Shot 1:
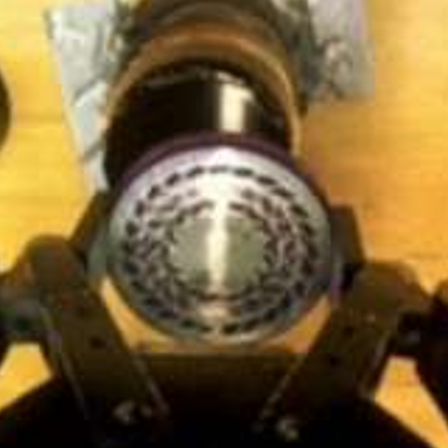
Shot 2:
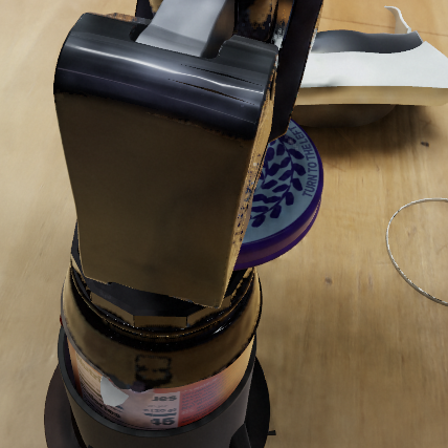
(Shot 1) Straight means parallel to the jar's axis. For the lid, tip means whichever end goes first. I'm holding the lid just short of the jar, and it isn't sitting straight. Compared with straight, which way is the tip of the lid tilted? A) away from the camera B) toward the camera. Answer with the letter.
A

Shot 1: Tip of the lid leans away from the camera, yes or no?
Yes

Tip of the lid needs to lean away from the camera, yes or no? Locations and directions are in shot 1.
No

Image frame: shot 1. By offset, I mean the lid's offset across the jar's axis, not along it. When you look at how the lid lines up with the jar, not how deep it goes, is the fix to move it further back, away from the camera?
No

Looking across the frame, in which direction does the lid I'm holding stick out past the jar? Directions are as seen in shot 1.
To the right.
